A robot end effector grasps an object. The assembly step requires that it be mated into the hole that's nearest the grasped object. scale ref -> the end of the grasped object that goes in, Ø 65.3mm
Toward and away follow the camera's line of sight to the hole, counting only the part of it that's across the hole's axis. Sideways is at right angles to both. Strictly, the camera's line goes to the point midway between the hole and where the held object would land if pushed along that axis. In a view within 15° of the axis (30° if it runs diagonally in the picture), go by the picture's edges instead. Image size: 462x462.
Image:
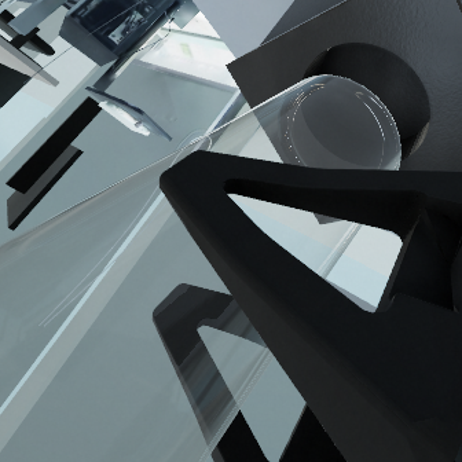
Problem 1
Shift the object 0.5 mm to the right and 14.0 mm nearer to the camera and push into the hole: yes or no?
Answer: No. Tilt the object's rear end 6.8° to the right, pivoting on its leading end. Then make that move, and guide it straight in.
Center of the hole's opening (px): (361, 108)
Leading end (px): (338, 137)
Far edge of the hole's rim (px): (329, 151)
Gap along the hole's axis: 11.3 mm
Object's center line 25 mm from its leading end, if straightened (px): (317, 165)
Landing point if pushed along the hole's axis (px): (346, 127)
